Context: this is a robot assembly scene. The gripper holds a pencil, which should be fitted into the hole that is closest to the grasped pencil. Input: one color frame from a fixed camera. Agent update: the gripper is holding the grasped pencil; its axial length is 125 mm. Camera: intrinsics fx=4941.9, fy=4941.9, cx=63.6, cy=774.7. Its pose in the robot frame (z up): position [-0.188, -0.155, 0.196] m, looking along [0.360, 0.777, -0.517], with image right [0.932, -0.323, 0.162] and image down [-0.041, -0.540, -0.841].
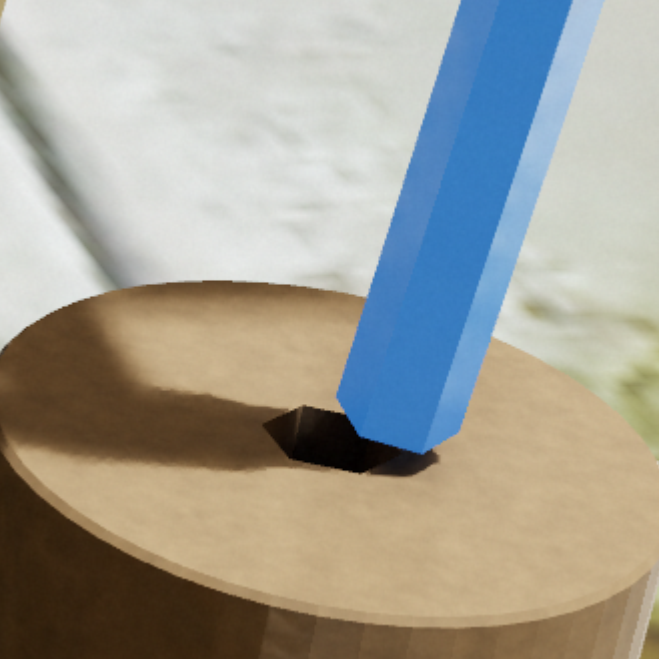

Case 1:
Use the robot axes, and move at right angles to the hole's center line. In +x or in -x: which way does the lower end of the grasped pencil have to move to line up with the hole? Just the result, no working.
-x
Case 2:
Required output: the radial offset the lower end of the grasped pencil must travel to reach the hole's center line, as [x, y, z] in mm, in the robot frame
[-4.0, 1.5, 0.0]
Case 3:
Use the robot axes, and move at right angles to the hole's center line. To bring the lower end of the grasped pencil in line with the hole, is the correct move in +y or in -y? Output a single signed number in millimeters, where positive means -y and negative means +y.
-1.5
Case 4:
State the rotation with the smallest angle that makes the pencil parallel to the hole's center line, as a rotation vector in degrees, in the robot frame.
[-9, -1, 0]
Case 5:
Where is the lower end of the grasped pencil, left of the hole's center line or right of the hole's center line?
Right
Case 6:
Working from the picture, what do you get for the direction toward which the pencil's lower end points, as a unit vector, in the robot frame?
[-0.01, 0.15, -0.99]
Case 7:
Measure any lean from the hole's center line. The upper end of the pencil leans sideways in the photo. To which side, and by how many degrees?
Right, 4°
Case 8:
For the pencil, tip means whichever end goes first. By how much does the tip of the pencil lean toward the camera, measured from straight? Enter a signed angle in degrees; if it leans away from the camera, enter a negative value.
-7°
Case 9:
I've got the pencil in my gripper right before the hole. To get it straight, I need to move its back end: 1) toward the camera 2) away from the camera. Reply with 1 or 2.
2
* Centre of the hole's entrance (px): (331, 439)
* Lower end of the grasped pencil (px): (397, 414)
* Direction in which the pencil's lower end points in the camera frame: [-0.22, 0.75, 0.62]
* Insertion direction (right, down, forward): [-0.16, 0.84, 0.52]
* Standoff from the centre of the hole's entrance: 2.8 mm
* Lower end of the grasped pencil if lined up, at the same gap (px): (339, 405)
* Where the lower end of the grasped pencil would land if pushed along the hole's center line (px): (389, 448)
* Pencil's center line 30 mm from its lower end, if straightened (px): (481, 37)
